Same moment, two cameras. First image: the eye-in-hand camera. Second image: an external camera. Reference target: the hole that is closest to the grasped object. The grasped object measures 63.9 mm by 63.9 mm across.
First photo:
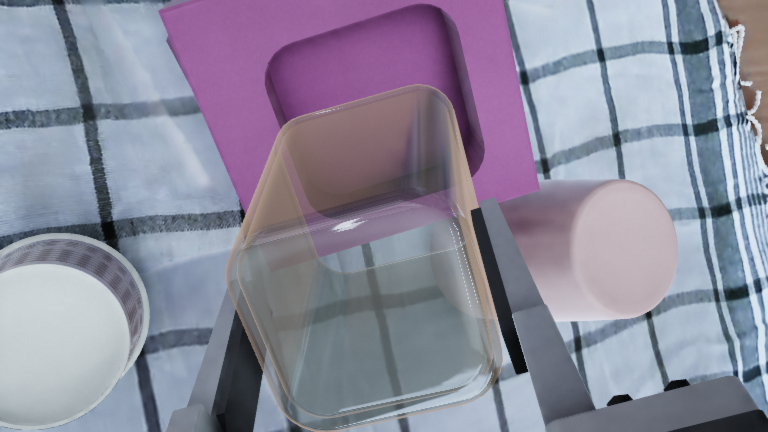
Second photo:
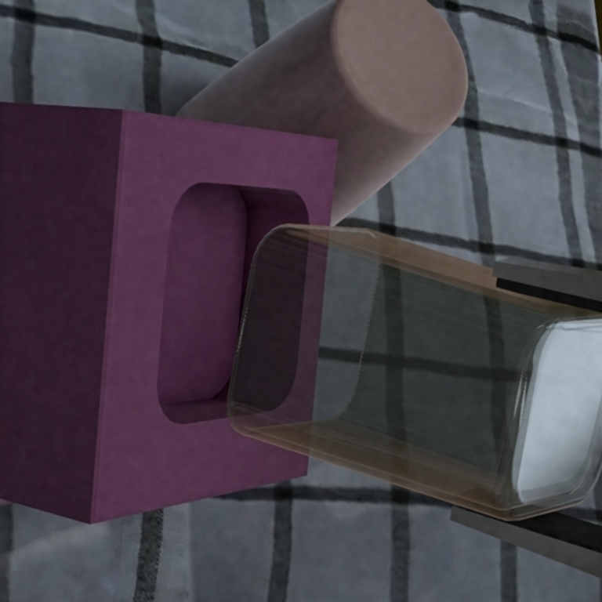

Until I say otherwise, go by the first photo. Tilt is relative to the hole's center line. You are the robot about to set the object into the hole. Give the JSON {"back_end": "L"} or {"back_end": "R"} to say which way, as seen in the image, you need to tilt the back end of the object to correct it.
{"back_end": "R"}

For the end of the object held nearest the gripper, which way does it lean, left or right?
left

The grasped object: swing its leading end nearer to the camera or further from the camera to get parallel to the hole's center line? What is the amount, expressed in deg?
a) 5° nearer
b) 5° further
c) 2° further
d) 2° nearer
a

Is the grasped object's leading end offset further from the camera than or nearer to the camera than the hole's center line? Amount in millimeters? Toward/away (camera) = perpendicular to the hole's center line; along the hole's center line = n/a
Further, 20 mm

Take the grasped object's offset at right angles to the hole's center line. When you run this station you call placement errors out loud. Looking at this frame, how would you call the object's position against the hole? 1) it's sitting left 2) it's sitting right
1

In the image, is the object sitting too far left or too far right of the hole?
Left
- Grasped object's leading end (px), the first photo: (379, 186)
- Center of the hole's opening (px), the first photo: (379, 118)
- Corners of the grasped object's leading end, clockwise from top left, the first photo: (264, 125), (445, 74), (487, 242), (322, 283)
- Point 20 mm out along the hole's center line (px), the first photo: (385, 137)
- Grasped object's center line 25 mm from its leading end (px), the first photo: (377, 213)
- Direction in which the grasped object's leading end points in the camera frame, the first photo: [0.02, -0.39, 0.92]
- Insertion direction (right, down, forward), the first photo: [-0.11, -0.43, 0.90]
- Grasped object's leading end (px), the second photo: (307, 328)
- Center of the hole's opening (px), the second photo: (238, 302)
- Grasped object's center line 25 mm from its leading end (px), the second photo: (372, 349)
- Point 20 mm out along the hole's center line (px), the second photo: (293, 311)
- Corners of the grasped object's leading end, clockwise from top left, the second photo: (257, 221), (387, 229), (350, 421), (218, 437)
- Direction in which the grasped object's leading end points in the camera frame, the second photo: [-0.76, -0.23, 0.61]
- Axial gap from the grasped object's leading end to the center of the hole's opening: 12 mm
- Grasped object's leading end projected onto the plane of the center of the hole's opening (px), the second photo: (274, 323)
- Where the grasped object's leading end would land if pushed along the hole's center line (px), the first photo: (376, 173)
